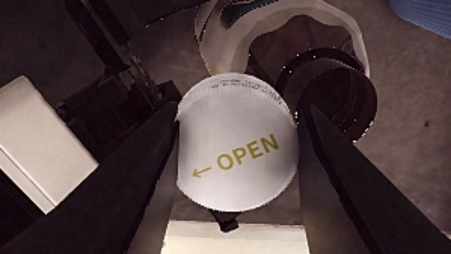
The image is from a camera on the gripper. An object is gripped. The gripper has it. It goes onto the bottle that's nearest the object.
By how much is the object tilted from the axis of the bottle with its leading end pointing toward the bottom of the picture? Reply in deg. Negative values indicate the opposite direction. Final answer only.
-1
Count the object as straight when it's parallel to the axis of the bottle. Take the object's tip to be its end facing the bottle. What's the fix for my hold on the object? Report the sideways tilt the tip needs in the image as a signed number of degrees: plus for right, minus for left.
-8°
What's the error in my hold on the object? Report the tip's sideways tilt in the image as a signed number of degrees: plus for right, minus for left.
8°
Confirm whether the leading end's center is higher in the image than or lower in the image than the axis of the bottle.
Lower
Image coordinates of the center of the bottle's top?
(337, 110)
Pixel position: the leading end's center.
(232, 129)
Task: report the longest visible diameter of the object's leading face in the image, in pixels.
117
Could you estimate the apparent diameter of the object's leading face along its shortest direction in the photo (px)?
107
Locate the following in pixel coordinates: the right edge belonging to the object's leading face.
(290, 128)
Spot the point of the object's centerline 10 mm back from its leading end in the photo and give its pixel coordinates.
(232, 146)
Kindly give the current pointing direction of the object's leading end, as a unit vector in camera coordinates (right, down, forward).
[-0.03, -0.36, 0.93]
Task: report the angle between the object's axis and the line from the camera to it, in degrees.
23
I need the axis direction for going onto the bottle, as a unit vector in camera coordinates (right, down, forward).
[-0.17, -0.33, 0.93]
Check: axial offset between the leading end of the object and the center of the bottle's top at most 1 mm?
No
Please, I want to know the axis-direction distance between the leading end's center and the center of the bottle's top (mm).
6.0
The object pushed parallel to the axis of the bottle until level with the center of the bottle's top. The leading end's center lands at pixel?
(229, 121)
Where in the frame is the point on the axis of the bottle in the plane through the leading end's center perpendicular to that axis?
(346, 117)
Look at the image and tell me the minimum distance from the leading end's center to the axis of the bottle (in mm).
30.9
